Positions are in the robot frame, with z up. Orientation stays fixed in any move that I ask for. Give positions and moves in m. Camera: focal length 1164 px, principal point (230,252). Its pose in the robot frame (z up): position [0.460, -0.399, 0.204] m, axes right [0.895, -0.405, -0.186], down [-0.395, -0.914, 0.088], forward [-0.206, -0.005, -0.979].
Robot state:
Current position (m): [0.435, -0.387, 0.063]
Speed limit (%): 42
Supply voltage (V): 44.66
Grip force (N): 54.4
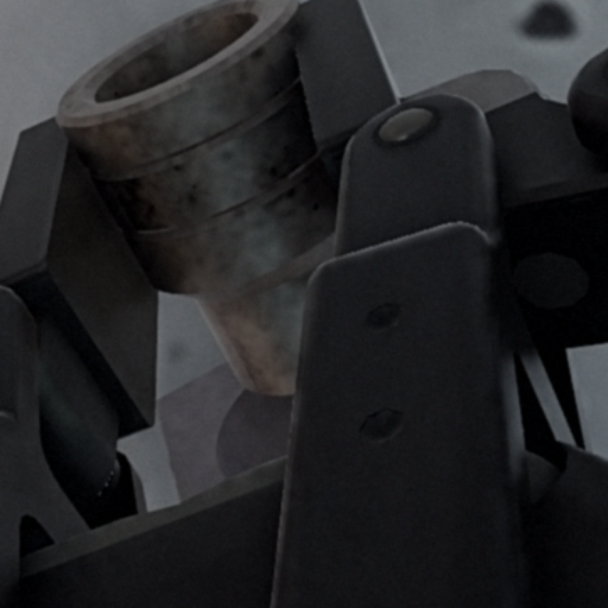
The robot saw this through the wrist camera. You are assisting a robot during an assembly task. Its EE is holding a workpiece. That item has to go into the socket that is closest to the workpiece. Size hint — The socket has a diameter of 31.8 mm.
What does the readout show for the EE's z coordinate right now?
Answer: 0.063
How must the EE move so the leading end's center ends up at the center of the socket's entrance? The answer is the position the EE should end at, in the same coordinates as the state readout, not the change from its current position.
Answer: [0.430, -0.397, 0.056]
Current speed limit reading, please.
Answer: 42%
